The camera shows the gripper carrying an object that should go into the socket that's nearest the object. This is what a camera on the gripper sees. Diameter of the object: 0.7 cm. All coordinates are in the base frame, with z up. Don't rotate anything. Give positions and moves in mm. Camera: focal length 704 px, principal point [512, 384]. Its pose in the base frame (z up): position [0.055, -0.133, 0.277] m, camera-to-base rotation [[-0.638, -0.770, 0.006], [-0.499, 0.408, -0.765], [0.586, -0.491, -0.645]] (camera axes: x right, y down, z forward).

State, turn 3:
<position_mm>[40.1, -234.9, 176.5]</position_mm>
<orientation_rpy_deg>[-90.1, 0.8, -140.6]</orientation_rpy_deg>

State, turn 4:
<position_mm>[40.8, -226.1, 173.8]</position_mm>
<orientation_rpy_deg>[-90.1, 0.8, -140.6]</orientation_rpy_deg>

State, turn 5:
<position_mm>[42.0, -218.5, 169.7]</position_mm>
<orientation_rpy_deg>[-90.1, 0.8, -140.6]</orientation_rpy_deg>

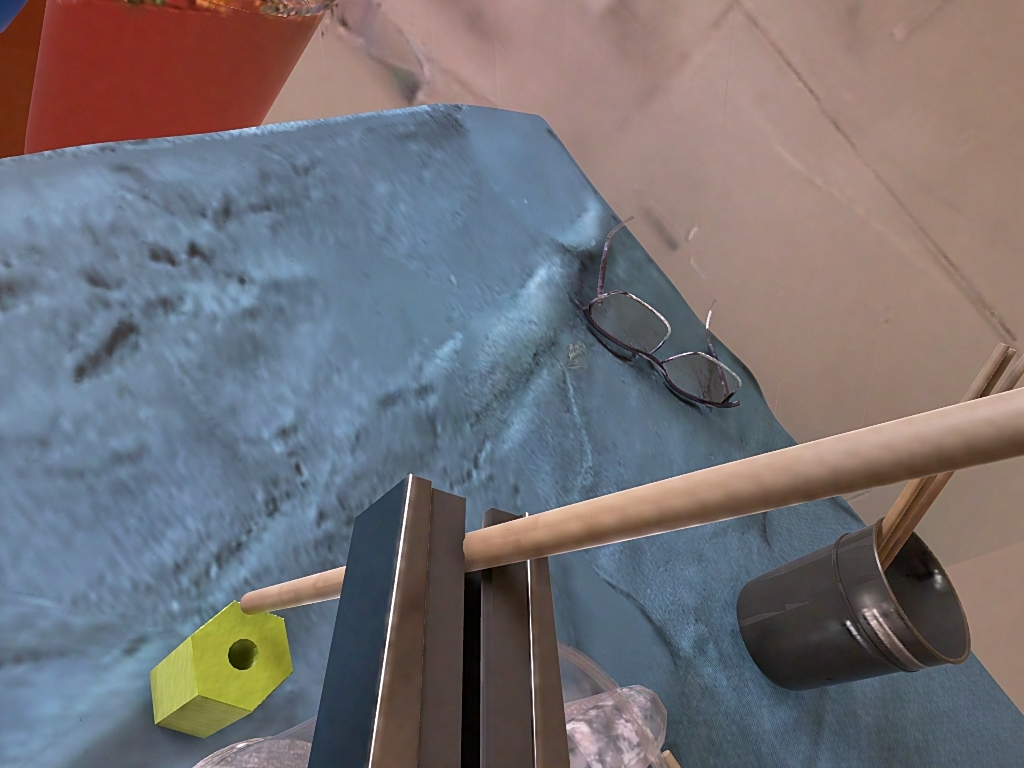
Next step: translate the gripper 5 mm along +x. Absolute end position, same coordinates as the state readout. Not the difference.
[47.0, -218.5, 169.7]
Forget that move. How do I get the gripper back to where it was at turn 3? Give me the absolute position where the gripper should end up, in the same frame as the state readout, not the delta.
[40.1, -234.9, 176.5]
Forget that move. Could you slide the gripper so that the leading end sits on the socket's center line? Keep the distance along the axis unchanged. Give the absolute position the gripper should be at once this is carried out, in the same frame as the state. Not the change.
[31.4, -210.0, 169.7]
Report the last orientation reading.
[-90.1, 0.8, -140.6]
